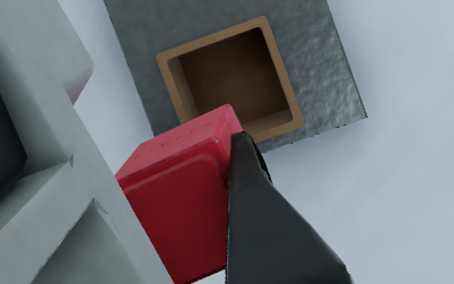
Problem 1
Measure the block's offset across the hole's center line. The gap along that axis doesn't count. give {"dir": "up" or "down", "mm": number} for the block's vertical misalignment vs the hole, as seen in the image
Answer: {"dir": "down", "mm": 19.6}
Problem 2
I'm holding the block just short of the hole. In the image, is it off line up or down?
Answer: down
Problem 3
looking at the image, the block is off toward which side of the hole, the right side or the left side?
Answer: the left side
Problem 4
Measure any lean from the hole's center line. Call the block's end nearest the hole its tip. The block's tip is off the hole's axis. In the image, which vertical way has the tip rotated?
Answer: Up
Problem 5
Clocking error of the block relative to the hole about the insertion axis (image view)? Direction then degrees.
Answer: CCW 6 deg
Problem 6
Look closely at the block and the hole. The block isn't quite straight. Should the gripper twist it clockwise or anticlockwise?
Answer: clockwise
